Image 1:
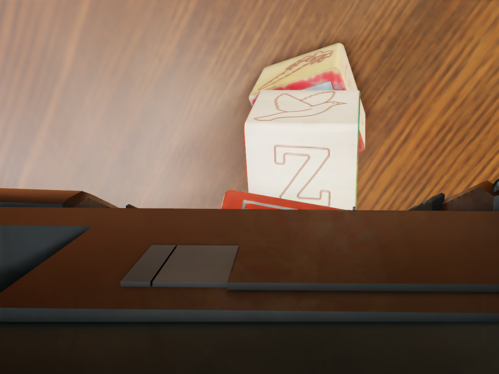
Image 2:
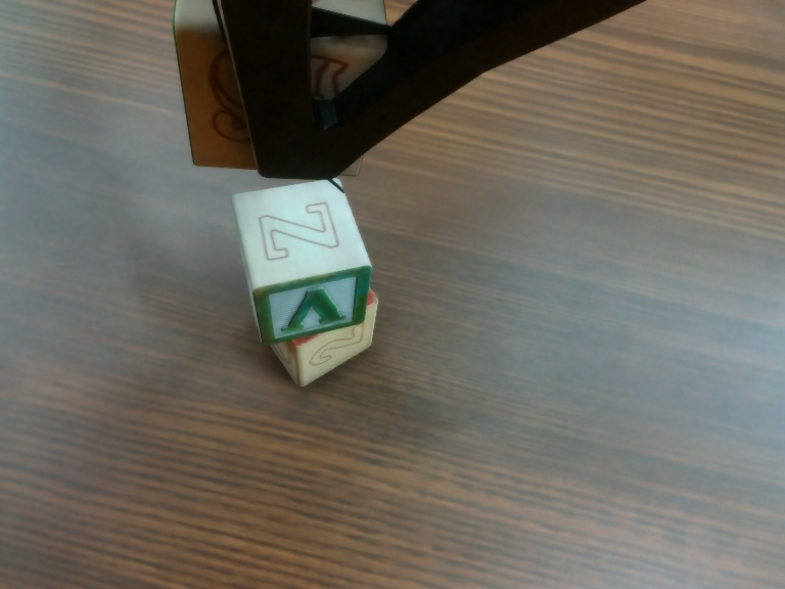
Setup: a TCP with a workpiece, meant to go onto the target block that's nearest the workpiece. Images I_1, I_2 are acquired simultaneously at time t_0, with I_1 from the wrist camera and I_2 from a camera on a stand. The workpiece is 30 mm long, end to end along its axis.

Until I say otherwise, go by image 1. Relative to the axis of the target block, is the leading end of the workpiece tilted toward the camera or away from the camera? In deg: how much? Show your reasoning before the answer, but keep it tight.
If it were straight, the workpiece would be seen about 36° from end-on
It's seen about 31° from end-on
Its rear end leans 36 - 31 = 5° toward the camera, so its leading end points away from the camera
=> Away, 5°
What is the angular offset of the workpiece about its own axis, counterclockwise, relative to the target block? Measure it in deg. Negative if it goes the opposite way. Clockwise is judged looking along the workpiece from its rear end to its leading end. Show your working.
Across its leading end, its midline runs from (216, 248) to (349, 271)
Matched to the target block, that would run from (215, 260) to (351, 258)
So it's rolled about 12° clockwise
=> -12
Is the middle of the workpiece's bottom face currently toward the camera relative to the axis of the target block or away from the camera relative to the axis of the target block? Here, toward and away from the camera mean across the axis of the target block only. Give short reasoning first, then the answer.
Image 1: leading end at (282, 259), target block at (300, 175)
Image 2: leading end at (278, 114), target block at (299, 228)
Let g be the gap along the axis, d the offset away from image 1's camera, and s the offset to the right in image 1
s ≈ 0.2 mm
In image 1 it looks 19.2 mm out along the axis: 0.46 g + 0.89 d = 19.2
In image 2 it looks 22.5 mm out along the axis: 0.63 g + 0.01 d - 0.77 s = 22.5
Solving: g = 35.9 mm, d = 3.0 mm
=> Away
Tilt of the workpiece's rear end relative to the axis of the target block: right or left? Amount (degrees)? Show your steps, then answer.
Leading end at (282, 259)
10 mm back along its center line: (282, 285)
If it were straight, that would be at (276, 287)
The difference has a component of 5.2 px right
At about 4.84 px/mm, that's 5.2 / 4.84 = 1.1 mm
Its rear end leans asin(1.1 / 10) = 6° that way, so its leading end points left
=> Right, 6°
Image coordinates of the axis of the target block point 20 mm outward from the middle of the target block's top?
(292, 212)
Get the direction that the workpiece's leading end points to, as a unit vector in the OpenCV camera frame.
[0.06, -0.41, 0.91]
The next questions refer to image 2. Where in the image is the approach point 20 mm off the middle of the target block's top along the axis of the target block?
(296, 171)
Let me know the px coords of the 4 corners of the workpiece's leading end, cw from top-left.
(203, 52), (349, 68), (358, 180), (193, 170)
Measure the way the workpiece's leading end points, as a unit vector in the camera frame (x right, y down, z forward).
[-0.21, 0.44, 0.87]
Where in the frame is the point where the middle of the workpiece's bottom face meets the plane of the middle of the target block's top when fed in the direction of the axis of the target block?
(287, 229)
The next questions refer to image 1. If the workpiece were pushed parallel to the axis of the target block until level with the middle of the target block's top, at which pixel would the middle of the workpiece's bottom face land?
(299, 185)
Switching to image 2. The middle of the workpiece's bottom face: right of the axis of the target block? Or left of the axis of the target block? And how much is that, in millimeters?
Left, 3.0 mm
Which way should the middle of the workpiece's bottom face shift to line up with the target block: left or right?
Right
